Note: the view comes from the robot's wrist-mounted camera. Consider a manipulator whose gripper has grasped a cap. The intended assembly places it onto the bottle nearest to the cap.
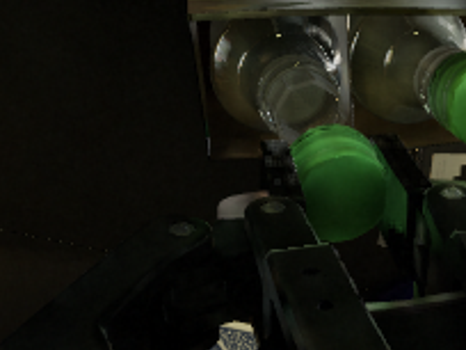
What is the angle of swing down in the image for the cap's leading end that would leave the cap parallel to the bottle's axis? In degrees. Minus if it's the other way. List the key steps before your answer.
Leading end at (328, 166)
10 mm back along its center line: (336, 185)
If it were straight, that would be at (336, 179)
The difference has a component of 5.9 px down in the image
At about 3.72 px/mm, that's 5.9 / 3.72 = 1.6 mm
Its rear end leans asin(1.6 / 10) = 9° that way, so its leading end points up in the image
Final answer: 9
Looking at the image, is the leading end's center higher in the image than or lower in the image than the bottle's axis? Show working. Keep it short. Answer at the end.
Leading end at (328, 166), bottle at (310, 116)
Gap along the axis ≈ 5.6 mm
Pushed straight on, it lands at (324, 159)
Its miss has a component of 43.8 px down in the image
Scale that way ≈ 3.54 px/mm
Offset = 43.8 / 3.54 = 12.4 mm
Final answer: lower
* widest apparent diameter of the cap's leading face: 94 px
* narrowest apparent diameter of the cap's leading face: 80 px
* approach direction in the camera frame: [-0.06, -0.24, 0.97]
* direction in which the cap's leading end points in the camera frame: [-0.05, -0.39, 0.92]
